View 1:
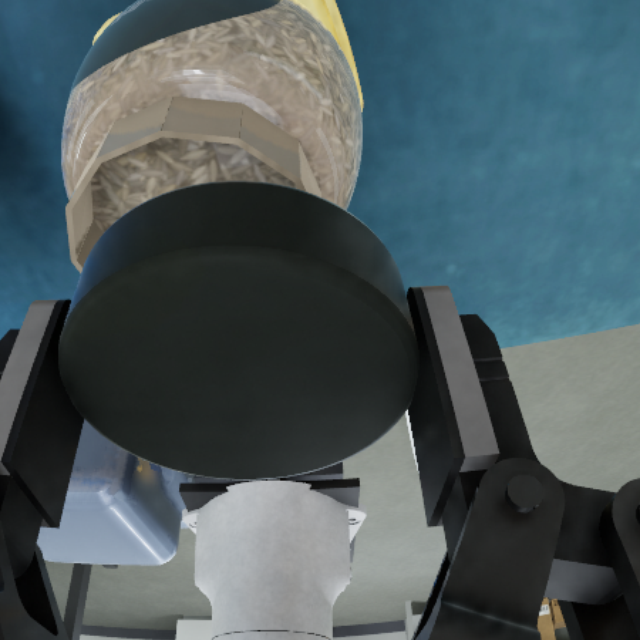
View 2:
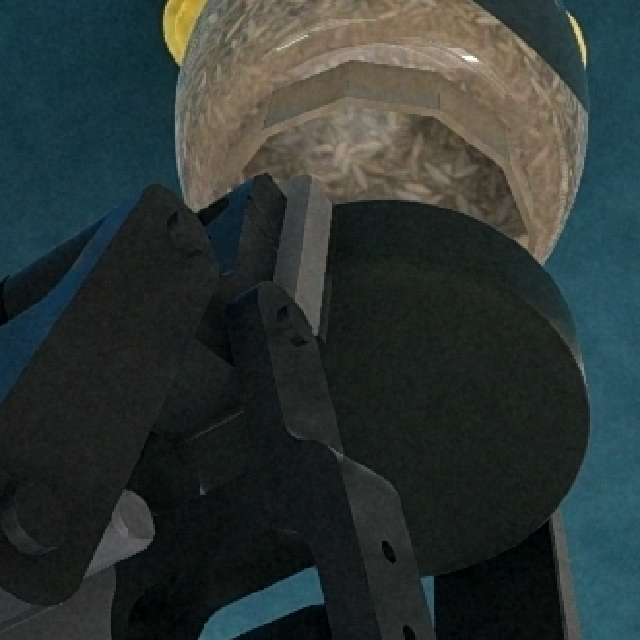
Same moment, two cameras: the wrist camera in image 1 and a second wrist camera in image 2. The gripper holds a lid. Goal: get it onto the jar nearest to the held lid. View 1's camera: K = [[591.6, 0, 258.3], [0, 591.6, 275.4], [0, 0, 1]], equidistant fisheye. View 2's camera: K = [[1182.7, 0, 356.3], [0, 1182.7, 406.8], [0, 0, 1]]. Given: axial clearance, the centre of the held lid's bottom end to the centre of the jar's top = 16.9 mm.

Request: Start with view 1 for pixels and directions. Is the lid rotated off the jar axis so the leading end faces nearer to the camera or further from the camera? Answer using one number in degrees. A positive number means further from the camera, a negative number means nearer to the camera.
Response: 0

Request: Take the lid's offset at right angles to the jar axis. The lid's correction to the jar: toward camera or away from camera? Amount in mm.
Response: Toward camera, 1 mm.

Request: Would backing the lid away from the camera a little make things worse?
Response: Yes
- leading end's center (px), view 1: (241, 314)
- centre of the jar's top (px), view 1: (192, 247)
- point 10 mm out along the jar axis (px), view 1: (186, 279)
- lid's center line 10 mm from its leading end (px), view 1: (239, 353)
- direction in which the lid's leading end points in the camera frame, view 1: [0.01, -0.67, 0.75]
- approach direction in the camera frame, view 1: [0.03, -0.66, 0.75]
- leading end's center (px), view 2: (385, 365)
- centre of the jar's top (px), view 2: (371, 254)
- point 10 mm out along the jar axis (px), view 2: (369, 285)
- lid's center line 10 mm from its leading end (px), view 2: (383, 402)
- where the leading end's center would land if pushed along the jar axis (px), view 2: (388, 310)
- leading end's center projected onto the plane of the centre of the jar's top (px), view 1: (244, 259)
